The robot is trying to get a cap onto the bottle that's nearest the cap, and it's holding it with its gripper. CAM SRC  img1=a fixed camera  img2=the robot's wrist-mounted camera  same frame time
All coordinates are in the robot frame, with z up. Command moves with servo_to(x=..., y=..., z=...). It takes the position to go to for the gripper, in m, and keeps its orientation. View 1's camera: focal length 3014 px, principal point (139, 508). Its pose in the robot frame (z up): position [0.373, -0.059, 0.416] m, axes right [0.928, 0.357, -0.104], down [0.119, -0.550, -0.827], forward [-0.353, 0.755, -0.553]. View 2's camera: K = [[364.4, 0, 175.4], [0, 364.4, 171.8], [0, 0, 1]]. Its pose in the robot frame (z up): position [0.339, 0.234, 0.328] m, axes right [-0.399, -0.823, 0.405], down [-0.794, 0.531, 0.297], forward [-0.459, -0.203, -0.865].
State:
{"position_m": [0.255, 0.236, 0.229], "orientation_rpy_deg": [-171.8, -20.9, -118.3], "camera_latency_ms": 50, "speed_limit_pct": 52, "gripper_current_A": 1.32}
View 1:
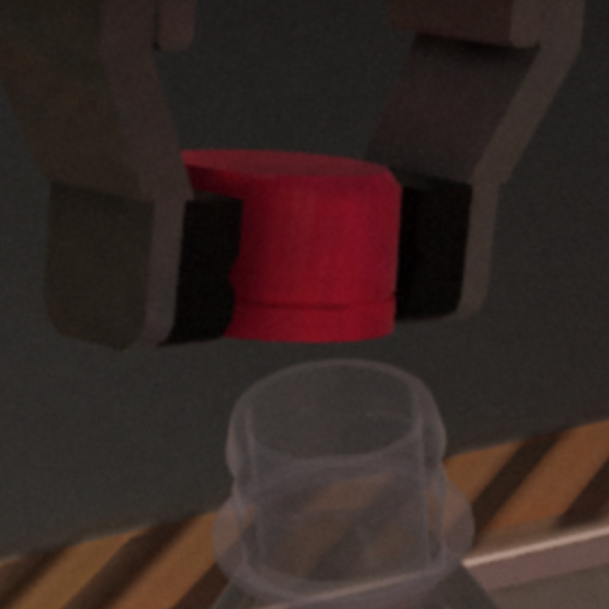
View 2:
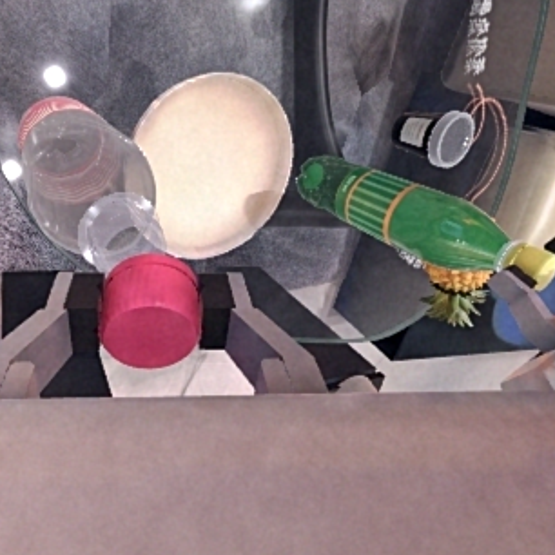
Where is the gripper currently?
[0.255, 0.236, 0.229]
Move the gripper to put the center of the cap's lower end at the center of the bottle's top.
servo_to(x=0.263, y=0.235, z=0.218)
